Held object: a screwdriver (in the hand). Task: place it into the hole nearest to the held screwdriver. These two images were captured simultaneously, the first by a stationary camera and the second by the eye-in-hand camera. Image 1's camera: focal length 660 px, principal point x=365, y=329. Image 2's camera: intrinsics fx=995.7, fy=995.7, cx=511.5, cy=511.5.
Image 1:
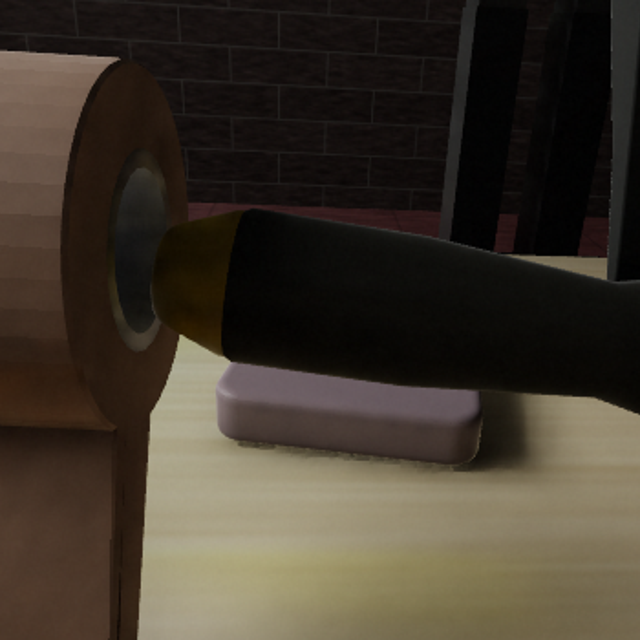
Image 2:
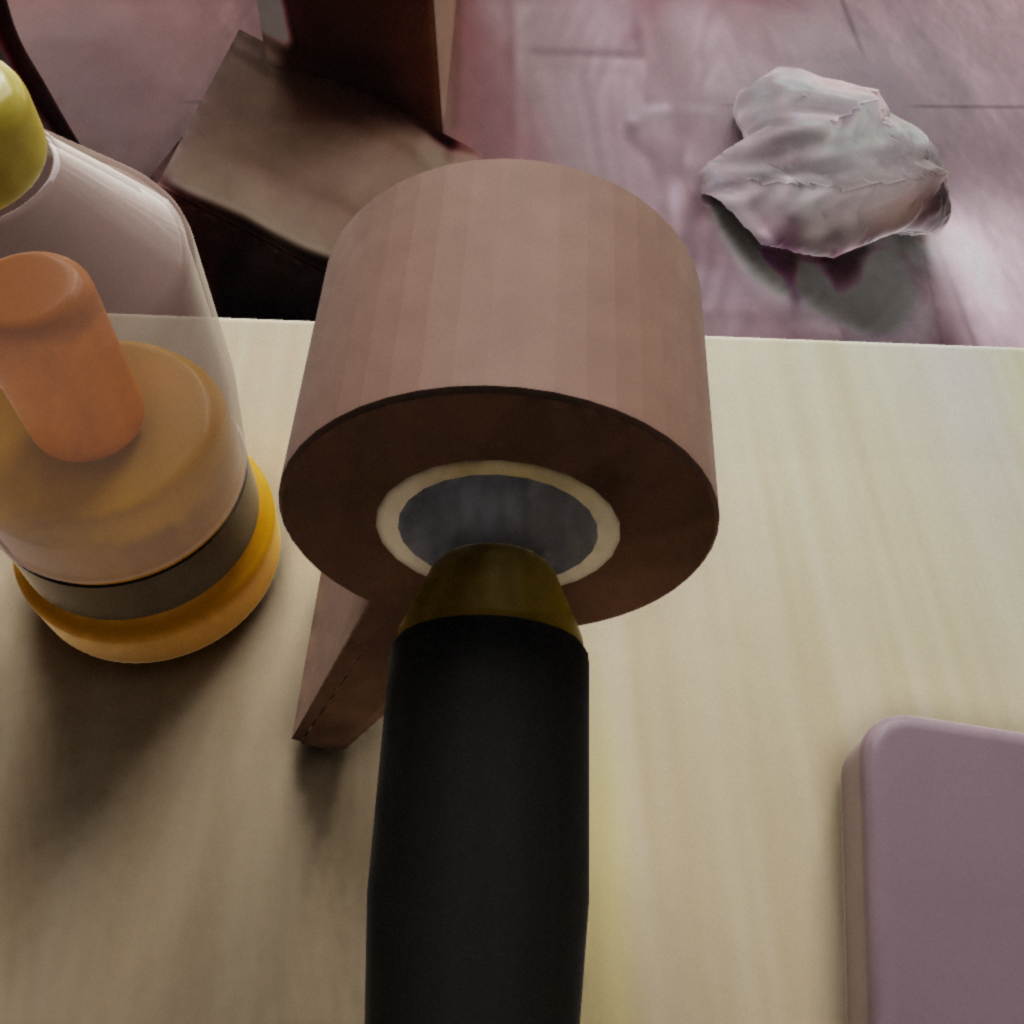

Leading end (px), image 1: x=155, y=271
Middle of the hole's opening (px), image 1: x=144, y=251
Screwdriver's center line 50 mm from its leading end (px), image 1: x=482, y=322
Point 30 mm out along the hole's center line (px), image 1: x=348, y=262
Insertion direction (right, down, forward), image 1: [-1.00, -0.05, -0.02]
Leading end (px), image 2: x=494, y=556
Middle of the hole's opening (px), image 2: x=497, y=533
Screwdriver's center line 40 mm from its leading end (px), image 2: x=477, y=906
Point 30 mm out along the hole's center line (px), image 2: x=482, y=776
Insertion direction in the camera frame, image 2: [0.05, -0.83, 0.55]
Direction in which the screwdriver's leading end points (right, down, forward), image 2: [0.04, -0.89, 0.45]
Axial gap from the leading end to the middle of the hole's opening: 1.5 mm
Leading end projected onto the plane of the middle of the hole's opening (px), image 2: x=494, y=545
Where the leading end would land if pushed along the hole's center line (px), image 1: x=145, y=271
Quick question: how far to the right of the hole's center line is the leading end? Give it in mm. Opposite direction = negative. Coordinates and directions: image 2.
-0.3
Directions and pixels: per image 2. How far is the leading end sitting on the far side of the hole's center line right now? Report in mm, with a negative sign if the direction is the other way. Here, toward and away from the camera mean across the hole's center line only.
2.9
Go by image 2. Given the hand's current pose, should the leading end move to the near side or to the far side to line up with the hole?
Near side
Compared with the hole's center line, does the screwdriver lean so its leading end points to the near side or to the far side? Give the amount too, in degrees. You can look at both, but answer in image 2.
Near side, 7°
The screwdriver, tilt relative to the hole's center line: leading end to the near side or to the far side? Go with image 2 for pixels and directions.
Near side
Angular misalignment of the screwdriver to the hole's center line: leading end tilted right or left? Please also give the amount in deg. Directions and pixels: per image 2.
Left, 1°
